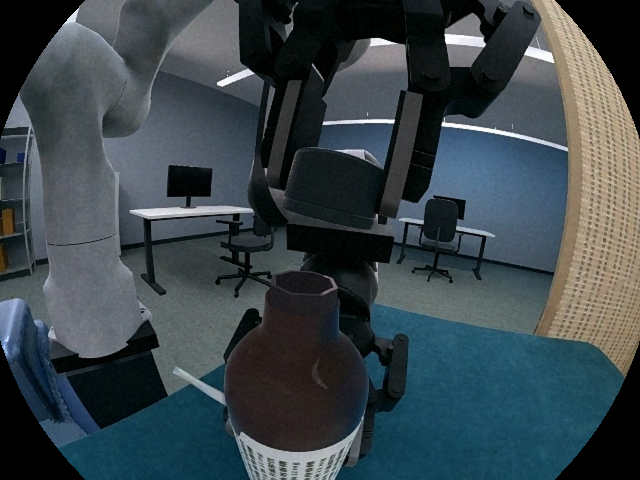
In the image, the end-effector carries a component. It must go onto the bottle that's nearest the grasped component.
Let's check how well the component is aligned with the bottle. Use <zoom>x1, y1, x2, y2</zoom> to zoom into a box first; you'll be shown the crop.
<zoom>240, 120, 460, 340</zoom>
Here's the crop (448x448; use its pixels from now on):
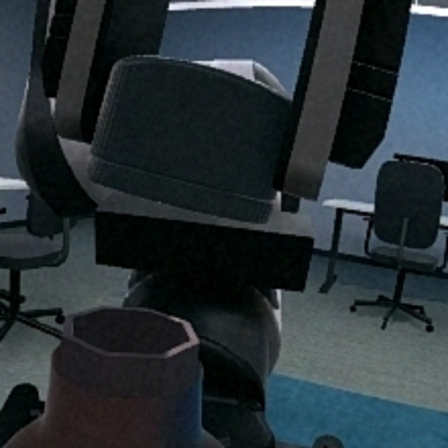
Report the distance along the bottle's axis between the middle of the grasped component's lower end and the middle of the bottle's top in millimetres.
23.2 mm
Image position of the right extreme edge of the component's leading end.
(266, 221)
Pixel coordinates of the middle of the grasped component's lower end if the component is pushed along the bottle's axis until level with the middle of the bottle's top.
(163, 336)
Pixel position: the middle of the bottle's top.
(128, 328)
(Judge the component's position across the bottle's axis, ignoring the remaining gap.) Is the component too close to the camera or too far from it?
Too close
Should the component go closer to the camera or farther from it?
Farther
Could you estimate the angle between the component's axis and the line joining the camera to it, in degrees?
85°
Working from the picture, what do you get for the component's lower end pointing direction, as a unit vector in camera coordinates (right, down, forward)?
[-0.24, 0.95, 0.18]
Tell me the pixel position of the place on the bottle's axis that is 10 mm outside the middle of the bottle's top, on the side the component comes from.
(133, 272)
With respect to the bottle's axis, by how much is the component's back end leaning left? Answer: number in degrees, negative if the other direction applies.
-9
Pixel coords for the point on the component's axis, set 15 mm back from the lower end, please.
(200, 106)
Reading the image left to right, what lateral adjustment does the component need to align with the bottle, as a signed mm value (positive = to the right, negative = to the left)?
-6.0 mm
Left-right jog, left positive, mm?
6.0 mm
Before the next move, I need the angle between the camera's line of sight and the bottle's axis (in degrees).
69°
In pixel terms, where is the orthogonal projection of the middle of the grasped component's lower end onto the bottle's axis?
(139, 194)
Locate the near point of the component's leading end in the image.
(180, 209)
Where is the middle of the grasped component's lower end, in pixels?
(176, 198)
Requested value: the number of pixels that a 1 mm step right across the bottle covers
5.8
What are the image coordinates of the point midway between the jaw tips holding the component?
(201, 124)
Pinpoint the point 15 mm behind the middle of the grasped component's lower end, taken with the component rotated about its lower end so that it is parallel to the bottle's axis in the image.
(185, 103)
